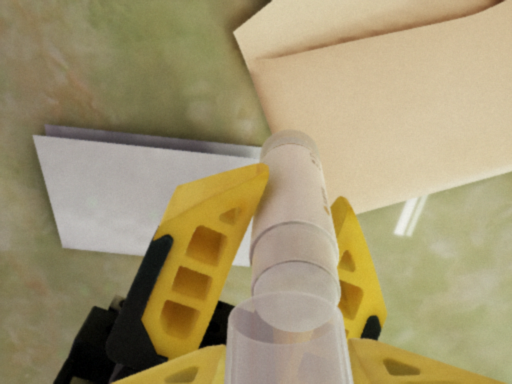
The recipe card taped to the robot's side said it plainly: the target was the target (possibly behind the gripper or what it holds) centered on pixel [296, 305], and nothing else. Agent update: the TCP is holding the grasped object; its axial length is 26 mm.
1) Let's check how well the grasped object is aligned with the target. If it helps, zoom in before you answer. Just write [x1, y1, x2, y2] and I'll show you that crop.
[190, 174, 400, 384]
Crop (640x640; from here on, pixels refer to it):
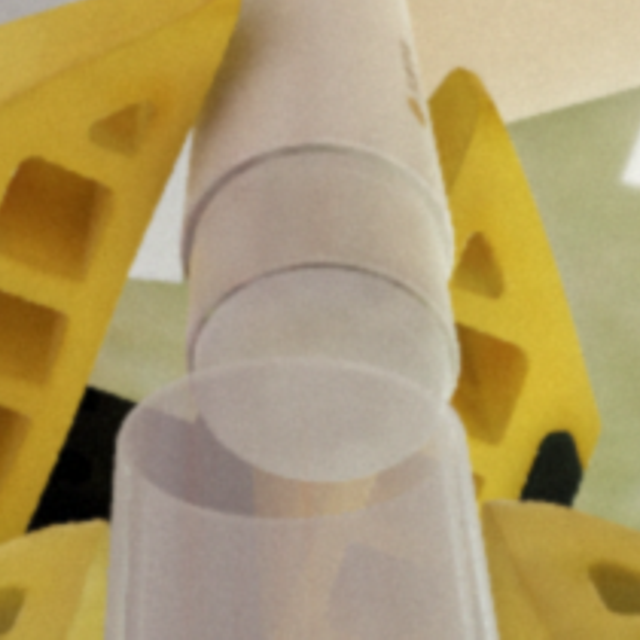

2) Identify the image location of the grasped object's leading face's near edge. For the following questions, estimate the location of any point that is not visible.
(282, 352)

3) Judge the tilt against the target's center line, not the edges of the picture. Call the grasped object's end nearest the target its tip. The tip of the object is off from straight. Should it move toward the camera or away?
away

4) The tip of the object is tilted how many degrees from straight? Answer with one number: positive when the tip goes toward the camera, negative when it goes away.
+17°

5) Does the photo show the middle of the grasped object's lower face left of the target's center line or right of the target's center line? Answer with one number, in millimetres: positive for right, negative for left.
-3

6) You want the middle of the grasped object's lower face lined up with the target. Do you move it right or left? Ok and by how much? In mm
right, 3 mm

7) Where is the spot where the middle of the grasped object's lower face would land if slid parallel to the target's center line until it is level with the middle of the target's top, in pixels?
(287, 377)

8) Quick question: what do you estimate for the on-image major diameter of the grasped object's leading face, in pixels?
348 px

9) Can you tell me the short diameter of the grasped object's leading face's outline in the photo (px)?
169 px

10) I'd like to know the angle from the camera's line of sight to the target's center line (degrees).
44 degrees

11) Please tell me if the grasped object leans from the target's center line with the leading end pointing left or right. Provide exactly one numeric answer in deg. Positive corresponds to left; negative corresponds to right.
0

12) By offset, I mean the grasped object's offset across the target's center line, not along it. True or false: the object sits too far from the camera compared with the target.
False

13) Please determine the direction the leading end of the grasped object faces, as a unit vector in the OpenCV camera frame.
[0.00, -0.71, 0.70]

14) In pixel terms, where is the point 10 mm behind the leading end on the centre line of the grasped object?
(296, 582)

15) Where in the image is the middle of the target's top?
(325, 400)

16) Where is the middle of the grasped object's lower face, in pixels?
(289, 445)

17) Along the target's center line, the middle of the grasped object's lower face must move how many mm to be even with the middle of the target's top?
7 mm
